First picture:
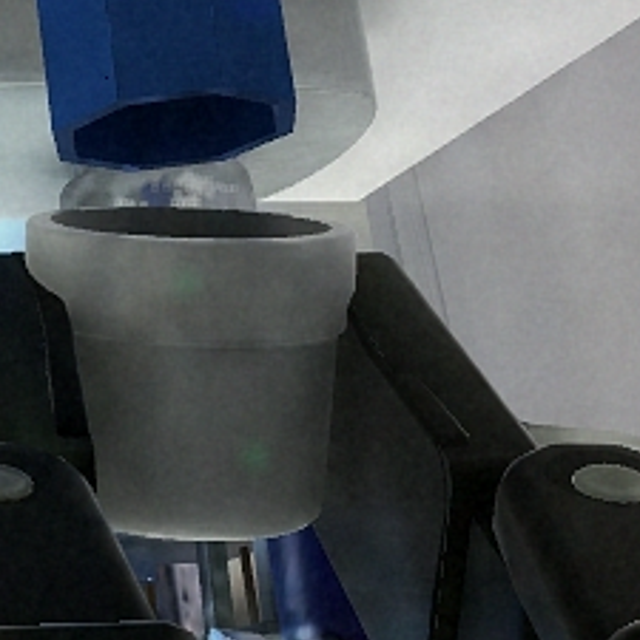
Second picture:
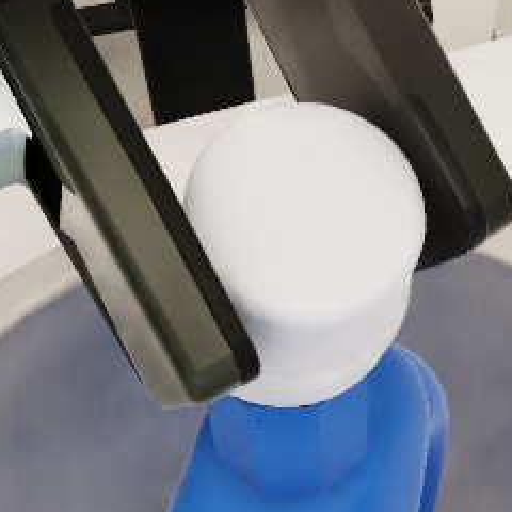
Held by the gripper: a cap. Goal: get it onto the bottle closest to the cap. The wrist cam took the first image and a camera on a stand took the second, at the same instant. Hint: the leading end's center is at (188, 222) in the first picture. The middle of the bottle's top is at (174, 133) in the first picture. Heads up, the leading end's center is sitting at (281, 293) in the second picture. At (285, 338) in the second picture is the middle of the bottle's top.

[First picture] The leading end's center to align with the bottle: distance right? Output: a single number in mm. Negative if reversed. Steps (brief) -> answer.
Leading end at (188, 222), bottle at (174, 133)
Gap along the axis ≈ 7.5 mm
Pushed straight on, it lands at (175, 132)
Its miss has a component of 0.5 px right
Scale that way ≈ 12.8 px/mm
Offset = 0.5 / 12.8 = 0.0 mm
=> 0.0
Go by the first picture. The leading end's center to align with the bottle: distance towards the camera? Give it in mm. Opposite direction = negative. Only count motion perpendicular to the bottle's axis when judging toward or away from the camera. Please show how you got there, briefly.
The first picture: leading end at (188, 222), bottle at (174, 133)
The second picture: leading end at (281, 293), bottle at (285, 338)
Let g be the gap along the axis, d the offset away from the first picture's camera, and s the offset to the right in the first picture
s ≈ 0.0 mm
In the first picture it looks 7.1 mm out along the axis: 0.95 g + 0.32 d = 7.1
In the second picture it looks 4.9 mm out along the axis: 0.64 g - 0.58 d + 0.51 s = 4.9
Solving: g = 7.5 mm, d = -0.1 mm
=> -0.1
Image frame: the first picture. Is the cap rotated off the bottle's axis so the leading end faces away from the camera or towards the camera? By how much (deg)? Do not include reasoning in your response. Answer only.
22° towards
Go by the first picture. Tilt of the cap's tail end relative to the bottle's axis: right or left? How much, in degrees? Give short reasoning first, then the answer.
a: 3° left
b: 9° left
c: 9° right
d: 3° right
Leading end at (188, 222)
20 mm back along its center line: (182, 472)
If it were straight, that would be at (226, 474)
The difference has a component of 43.8 px left
At about 13.22 px/mm, that's 43.8 / 13.22 = 3.3 mm
Its tail end leans asin(3.3 / 20) = 9° that way, so its leading end points right
=> b
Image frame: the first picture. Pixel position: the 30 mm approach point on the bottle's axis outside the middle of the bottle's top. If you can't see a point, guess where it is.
(230, 507)
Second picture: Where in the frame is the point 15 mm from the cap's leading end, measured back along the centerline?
(296, 240)
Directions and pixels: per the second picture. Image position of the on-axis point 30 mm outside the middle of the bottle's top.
(269, 129)
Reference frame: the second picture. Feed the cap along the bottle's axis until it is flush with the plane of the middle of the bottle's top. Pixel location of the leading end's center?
(284, 337)
